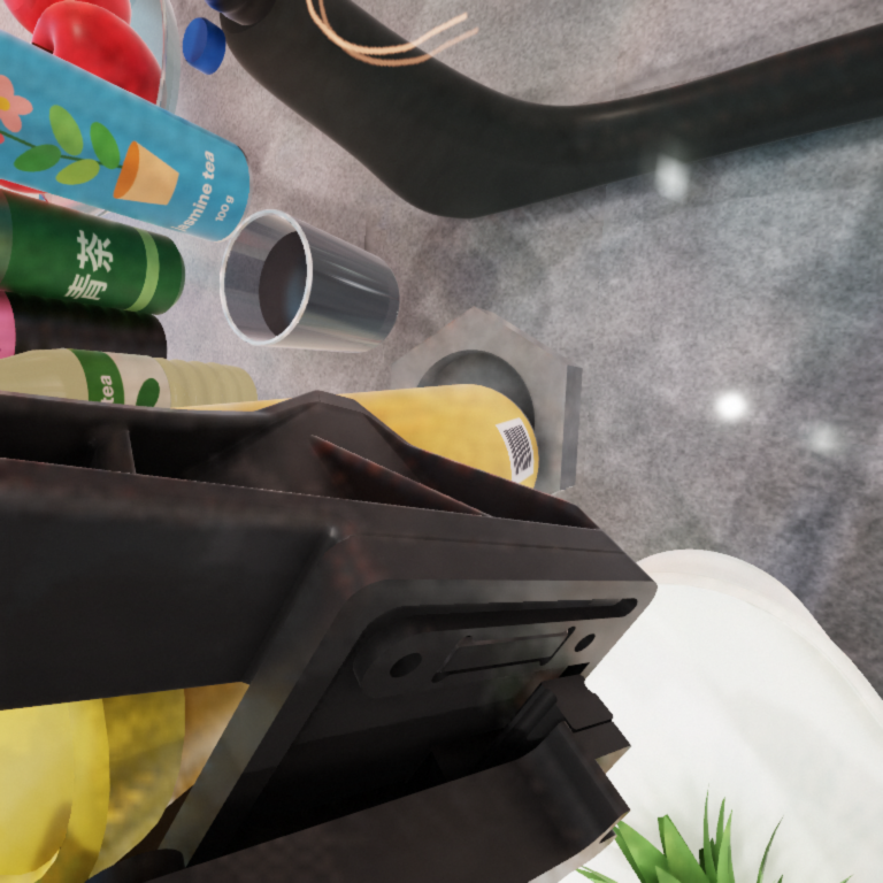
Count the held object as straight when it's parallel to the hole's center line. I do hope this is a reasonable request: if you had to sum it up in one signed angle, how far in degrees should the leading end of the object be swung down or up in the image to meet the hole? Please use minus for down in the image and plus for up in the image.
-5.2°
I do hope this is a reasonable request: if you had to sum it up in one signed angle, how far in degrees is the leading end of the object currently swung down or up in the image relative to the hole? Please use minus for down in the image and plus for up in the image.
+5.2°
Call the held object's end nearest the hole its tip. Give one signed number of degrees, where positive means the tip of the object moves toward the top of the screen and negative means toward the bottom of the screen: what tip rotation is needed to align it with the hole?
-5.2
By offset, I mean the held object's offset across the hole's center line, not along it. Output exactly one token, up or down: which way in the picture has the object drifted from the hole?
down
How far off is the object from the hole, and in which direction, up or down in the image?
16 mm down
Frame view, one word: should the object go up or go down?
up
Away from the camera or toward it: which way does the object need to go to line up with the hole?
away
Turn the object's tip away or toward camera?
toward
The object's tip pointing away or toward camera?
away
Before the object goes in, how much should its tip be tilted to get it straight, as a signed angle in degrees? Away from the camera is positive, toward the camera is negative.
-7.3°
